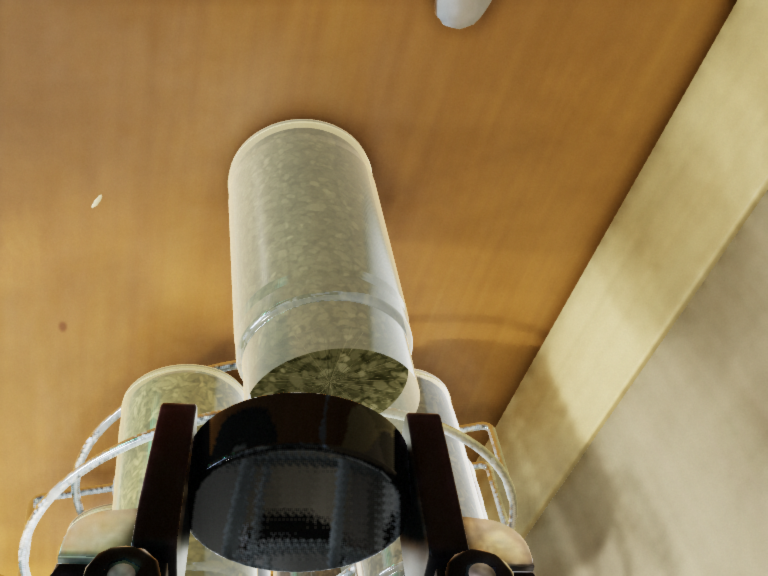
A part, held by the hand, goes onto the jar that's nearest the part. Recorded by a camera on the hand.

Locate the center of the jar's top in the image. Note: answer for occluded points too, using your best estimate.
(329, 381)

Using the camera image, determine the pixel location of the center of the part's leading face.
(299, 462)

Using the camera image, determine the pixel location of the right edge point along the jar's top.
(409, 371)

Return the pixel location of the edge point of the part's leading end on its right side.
(408, 456)

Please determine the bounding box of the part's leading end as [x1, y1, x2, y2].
[188, 391, 408, 521]

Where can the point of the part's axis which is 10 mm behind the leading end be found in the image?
(298, 504)

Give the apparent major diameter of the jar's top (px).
160

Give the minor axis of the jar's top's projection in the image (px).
102

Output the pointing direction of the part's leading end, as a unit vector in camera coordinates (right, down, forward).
[-0.05, -0.68, 0.73]

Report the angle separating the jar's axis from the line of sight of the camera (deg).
50.1

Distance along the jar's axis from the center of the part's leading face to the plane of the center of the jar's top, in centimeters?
2.34 cm

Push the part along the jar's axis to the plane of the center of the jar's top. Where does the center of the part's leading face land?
(290, 376)

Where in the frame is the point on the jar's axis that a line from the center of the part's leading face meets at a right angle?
(341, 466)

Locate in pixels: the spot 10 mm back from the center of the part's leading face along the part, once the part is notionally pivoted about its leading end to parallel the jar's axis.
(304, 504)

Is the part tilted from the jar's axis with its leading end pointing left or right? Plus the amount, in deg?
6.4° right

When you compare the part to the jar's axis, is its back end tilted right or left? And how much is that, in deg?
6.4° left

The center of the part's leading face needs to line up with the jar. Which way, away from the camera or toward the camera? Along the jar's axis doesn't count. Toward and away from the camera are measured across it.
Away

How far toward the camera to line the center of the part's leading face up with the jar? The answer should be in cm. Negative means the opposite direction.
-0.37
